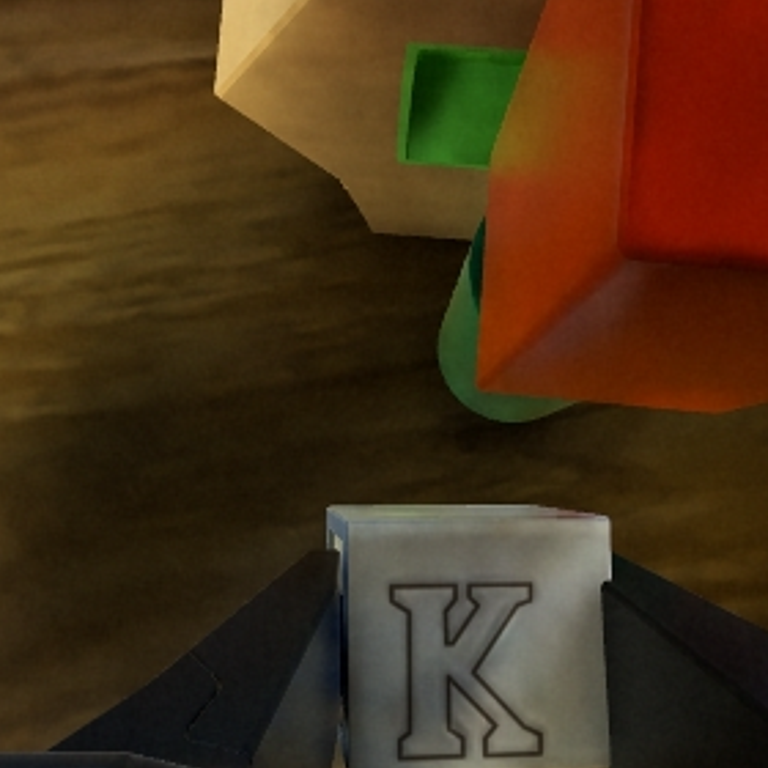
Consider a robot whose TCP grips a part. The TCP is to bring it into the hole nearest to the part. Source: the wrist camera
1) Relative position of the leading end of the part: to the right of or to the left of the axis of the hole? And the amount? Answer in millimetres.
6.1 mm left

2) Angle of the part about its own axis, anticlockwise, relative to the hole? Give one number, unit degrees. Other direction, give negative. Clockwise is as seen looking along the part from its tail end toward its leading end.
-7

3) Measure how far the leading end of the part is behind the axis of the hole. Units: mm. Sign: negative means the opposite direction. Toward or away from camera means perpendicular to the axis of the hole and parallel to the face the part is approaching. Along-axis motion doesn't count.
0.4

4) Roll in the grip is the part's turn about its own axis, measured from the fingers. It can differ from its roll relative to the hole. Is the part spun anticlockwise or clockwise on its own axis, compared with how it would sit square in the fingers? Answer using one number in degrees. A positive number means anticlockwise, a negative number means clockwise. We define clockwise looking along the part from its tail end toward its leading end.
-7

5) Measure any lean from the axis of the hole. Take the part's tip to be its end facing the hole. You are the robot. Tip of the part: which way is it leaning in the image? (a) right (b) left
b

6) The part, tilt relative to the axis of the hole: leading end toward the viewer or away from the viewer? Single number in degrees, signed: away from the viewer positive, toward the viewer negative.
-3

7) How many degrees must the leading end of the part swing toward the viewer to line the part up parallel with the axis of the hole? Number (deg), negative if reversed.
-3

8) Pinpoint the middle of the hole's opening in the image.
[529, 120]

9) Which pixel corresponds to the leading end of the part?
[451, 510]

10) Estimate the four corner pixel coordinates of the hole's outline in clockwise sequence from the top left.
[414, 47], [696, 67], [616, 175], [404, 159]

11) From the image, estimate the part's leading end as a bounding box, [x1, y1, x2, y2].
[327, 503, 611, 518]

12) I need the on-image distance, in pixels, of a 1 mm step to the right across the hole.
7.8

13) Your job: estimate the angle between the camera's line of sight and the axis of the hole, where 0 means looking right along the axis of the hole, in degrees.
65

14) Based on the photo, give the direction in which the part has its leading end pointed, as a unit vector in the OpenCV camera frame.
[0.00, -1.00, 0.02]

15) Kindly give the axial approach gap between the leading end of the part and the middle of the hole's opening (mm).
51.3

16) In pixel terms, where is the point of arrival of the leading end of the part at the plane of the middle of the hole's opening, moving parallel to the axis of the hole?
[481, 120]
